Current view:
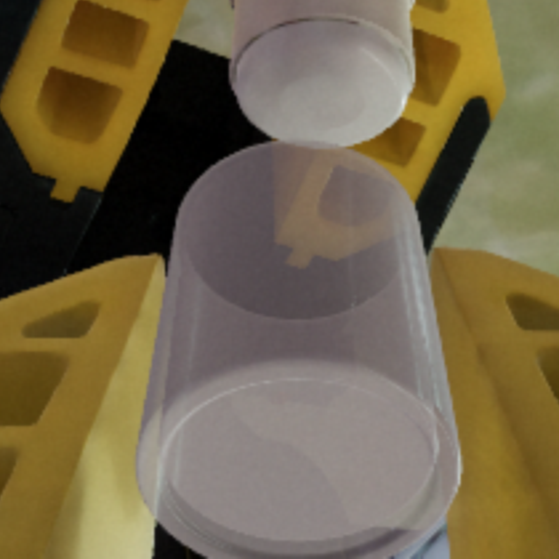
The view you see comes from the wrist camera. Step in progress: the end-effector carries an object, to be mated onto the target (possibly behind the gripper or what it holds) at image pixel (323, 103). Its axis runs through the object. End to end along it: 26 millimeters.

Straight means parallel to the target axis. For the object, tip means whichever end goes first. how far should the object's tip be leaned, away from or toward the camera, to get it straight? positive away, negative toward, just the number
-15°
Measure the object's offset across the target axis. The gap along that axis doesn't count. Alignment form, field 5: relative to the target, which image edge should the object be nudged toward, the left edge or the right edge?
Right edge
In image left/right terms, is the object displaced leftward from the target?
Yes
